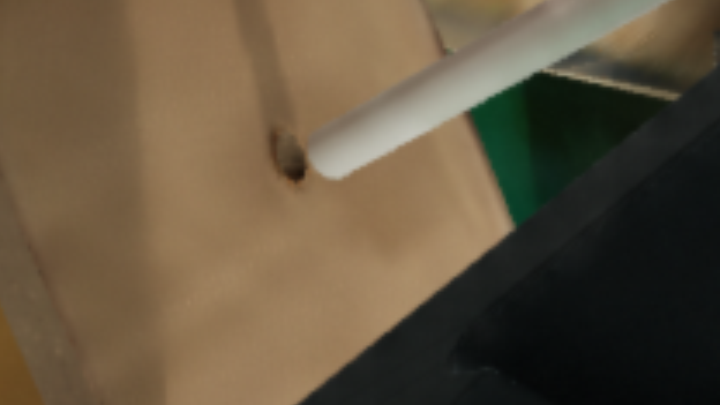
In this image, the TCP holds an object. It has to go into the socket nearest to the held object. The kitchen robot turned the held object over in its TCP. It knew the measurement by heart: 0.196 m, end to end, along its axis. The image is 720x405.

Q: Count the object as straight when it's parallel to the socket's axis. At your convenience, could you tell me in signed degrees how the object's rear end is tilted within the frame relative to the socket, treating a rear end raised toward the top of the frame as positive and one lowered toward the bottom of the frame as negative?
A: +6.8°

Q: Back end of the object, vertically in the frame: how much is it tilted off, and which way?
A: 6.8°, up

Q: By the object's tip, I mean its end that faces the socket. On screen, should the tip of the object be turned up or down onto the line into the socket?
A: up

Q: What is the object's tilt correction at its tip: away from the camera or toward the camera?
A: The tip needs 20.7° toward the camera.

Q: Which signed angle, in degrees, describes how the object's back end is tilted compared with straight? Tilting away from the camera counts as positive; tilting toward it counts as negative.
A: -20.7°

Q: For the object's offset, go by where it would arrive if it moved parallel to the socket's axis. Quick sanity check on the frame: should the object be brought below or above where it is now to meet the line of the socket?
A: Above

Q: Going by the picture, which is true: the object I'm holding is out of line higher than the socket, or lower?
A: lower

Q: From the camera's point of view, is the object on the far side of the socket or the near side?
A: The near side

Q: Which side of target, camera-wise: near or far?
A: Near.
